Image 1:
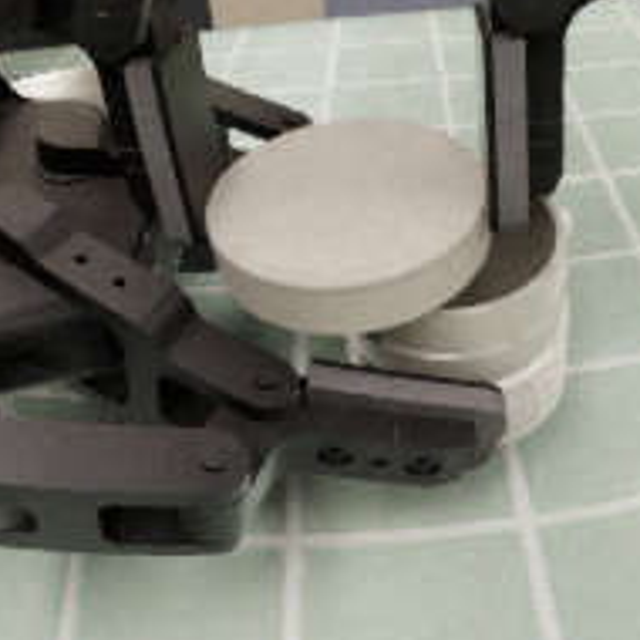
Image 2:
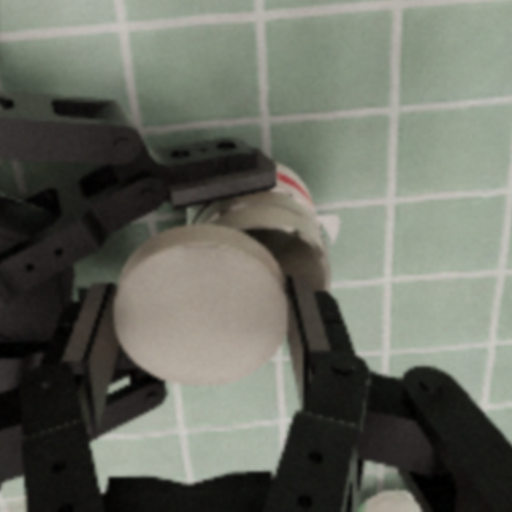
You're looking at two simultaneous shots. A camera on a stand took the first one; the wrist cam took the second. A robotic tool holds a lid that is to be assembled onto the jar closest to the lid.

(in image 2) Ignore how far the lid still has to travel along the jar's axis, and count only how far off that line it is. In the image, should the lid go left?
No

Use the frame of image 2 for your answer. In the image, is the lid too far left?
Yes

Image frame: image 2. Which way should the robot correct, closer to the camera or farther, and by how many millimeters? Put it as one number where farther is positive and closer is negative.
-1.7 mm
